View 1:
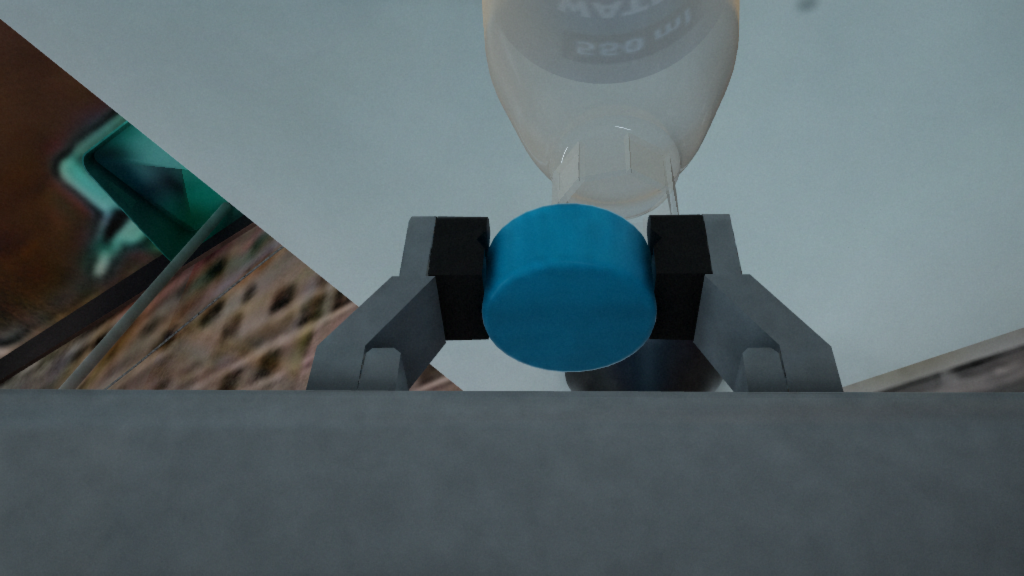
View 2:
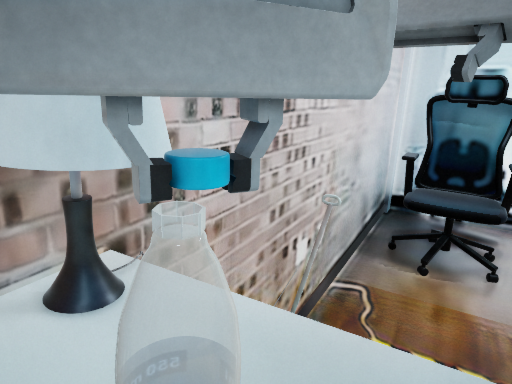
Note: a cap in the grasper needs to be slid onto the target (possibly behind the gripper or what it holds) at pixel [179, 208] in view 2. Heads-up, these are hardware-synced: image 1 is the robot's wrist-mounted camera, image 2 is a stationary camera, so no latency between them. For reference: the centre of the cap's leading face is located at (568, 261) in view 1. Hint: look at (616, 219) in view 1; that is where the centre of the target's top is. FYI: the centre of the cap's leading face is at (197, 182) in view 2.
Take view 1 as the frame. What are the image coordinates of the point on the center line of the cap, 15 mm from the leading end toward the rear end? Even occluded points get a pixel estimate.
(568, 322)
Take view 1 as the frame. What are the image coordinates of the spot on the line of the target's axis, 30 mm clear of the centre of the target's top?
(620, 335)
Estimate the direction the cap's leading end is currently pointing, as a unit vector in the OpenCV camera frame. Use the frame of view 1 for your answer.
[0.04, -0.74, 0.67]
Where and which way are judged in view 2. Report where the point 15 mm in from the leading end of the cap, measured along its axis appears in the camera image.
(197, 152)
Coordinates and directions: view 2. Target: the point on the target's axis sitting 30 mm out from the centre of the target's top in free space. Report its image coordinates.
(178, 146)
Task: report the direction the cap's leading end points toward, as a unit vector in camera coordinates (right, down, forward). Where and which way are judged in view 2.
[-0.03, 0.97, 0.26]
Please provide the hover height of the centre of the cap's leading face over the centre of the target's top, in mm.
12.2 mm
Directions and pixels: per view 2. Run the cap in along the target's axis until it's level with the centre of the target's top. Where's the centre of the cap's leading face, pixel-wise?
(197, 206)
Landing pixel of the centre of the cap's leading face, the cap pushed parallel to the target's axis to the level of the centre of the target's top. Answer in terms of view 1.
(569, 217)
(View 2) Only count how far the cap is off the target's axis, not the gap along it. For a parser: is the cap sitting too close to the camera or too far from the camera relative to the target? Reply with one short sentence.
It is too far from the camera.
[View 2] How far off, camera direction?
2.4 mm too far from the camera.
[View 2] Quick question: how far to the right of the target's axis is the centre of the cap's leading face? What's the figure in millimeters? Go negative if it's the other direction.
8.9
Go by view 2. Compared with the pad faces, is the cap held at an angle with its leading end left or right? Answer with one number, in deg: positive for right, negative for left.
-0.2
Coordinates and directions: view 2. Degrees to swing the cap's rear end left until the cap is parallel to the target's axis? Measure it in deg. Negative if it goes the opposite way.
-1.2
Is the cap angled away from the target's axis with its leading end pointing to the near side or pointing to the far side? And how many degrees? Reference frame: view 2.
near side, 0.8°
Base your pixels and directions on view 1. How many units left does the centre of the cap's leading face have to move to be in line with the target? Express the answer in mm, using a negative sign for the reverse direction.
-9.2
